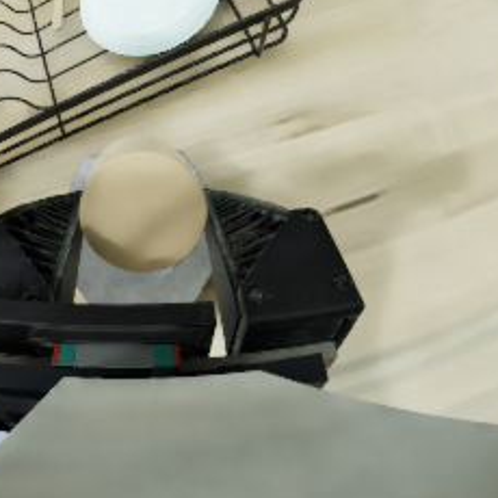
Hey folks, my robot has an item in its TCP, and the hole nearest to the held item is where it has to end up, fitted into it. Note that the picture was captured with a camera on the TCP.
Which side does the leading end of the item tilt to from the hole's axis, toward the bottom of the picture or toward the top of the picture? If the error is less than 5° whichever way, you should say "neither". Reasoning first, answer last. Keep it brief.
Leading end at [140, 184]
50 mm back along its center line: [143, 210]
If it were straight, that would be at [142, 195]
The difference has a component of 15.7 px toward the bottom of the picture
At about 2.13 px/mm, that's 15.7 / 2.13 = 7.4 mm
Its rear end leans asin(7.4 / 50) = 9° that way, so its leading end points toward the top of the picture
Answer: up
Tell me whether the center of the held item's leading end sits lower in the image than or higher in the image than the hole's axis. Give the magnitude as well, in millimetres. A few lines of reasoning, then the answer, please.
Leading end at [140, 184], hole at [139, 237]
Gap along the axis ≈ 13.8 mm
Pushed straight in, it lands at [139, 181]
Its miss has a component of 55.7 px toward the top of the picture
Scale that way ≈ 1.58 px/mm
Offset = 55.7 / 1.58 = 35.3 mm
Answer: 35.3 mm higher
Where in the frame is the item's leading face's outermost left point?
[90, 184]
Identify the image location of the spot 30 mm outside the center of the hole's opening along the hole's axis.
[140, 249]
